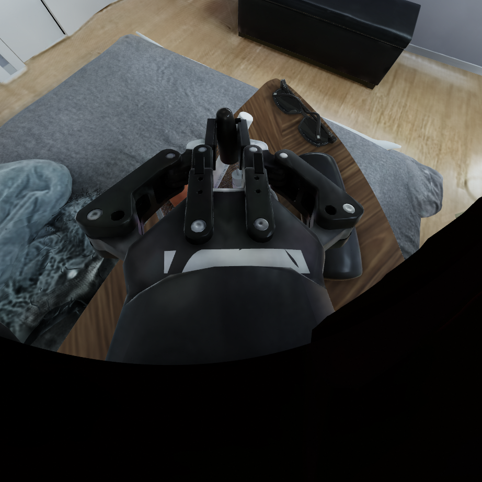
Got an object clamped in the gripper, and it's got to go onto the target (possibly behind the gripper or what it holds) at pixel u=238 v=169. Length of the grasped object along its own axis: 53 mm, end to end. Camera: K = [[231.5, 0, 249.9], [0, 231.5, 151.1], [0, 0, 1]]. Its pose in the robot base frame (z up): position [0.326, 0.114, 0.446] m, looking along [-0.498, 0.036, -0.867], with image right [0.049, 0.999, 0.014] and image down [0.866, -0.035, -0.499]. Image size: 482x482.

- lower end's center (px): [230, 156]
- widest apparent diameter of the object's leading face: 21 px
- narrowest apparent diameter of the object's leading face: 16 px
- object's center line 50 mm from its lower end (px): [224, 113]
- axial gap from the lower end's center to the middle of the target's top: 26 mm
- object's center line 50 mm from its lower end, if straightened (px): [225, 123]
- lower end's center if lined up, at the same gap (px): [237, 157]
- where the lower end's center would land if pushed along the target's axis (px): [231, 169]
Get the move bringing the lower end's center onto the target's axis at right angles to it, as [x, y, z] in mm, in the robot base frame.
[0.9, 6.2, 0.0]
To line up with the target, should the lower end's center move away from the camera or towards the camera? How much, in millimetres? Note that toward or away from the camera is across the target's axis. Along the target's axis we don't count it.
towards, 1 mm
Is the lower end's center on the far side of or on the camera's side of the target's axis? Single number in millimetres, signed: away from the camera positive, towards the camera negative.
+1
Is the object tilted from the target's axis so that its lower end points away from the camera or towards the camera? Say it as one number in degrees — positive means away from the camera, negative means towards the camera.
-11
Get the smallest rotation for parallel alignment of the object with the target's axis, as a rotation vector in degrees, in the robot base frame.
[-1, 11, 0]
